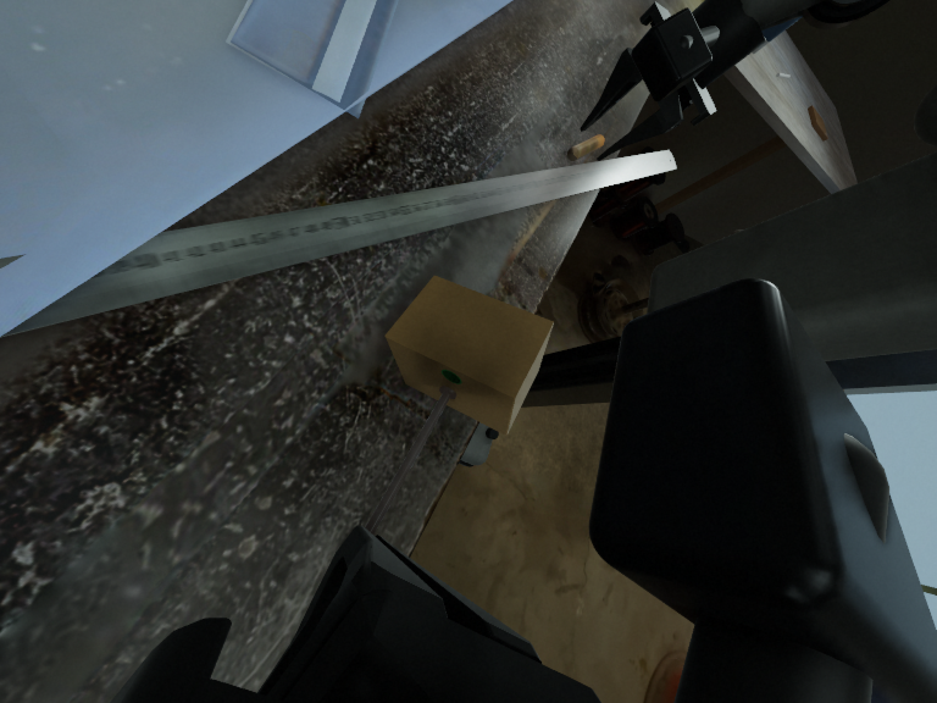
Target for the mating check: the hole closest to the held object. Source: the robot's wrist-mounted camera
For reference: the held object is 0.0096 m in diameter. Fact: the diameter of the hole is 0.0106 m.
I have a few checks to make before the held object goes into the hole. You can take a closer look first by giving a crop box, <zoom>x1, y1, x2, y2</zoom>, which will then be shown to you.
<zoom>370, 340, 500, 470</zoom>
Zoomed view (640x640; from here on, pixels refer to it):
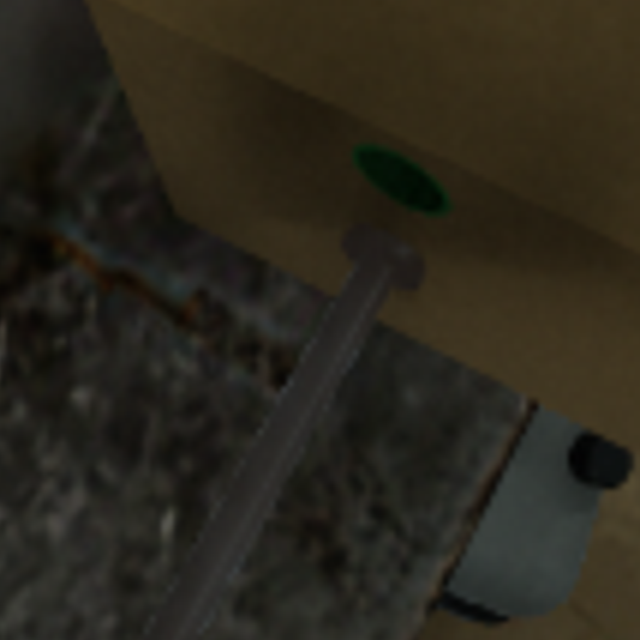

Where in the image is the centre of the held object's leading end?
(391, 244)

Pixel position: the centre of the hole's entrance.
(401, 180)

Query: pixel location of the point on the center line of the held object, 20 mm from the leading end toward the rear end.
(298, 410)

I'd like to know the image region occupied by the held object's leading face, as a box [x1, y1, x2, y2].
[352, 217, 432, 270]

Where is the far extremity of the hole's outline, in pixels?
(391, 196)

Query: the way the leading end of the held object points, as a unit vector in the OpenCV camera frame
[0.43, -0.76, 0.49]

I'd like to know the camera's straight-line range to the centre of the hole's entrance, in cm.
16.8 cm

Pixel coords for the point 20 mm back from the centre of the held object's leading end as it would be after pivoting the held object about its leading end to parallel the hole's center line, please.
(289, 407)

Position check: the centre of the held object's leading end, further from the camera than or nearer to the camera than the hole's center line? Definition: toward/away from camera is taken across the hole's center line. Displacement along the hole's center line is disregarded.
Further

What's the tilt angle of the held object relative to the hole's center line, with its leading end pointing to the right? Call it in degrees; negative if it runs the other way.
-3

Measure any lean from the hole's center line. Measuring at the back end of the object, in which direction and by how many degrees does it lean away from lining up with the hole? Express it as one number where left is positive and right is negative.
-3°

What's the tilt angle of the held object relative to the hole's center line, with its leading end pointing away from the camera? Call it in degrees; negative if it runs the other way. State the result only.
2

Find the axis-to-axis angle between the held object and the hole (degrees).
3

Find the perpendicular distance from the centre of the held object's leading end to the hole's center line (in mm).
4
